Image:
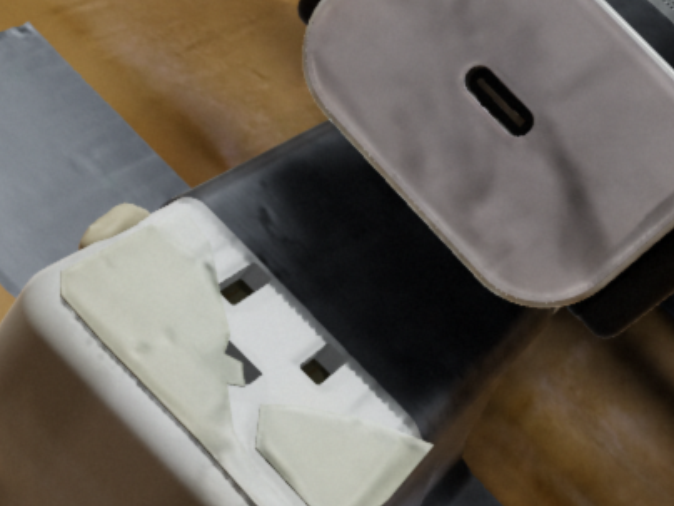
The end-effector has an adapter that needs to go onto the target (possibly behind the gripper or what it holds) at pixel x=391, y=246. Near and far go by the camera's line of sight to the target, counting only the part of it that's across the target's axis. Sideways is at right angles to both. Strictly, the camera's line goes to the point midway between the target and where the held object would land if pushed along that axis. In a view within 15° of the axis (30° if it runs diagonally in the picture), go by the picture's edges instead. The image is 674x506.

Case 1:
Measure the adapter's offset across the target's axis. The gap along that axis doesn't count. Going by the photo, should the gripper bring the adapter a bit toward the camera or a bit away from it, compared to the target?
A bit away from the camera, 3.8 mm.

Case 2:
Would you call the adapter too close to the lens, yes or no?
Yes

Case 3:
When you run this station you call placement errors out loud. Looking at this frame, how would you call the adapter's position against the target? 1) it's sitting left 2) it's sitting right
1

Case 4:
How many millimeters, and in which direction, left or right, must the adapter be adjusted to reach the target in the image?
0.9 mm, right

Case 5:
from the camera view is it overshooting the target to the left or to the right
to the left

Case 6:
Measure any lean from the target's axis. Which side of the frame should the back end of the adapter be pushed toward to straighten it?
Left

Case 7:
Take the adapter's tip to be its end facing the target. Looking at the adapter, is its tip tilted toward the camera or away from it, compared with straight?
toward

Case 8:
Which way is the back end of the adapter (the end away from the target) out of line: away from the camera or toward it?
Away from the camera

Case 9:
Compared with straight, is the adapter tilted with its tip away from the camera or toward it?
It's tilted with its tip toward the camera.
